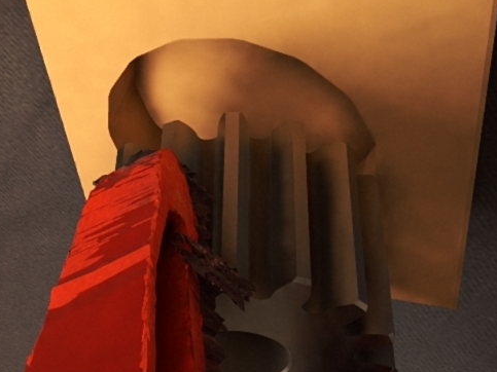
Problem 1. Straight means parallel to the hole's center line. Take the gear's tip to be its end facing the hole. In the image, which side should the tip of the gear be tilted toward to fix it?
Right
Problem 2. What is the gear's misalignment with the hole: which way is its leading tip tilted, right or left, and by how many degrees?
Left, 14 degrees
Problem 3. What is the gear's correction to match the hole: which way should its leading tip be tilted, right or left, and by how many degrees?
Right, 14 degrees
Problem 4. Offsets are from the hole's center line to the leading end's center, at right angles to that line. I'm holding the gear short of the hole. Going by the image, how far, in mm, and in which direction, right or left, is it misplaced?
3 mm, right
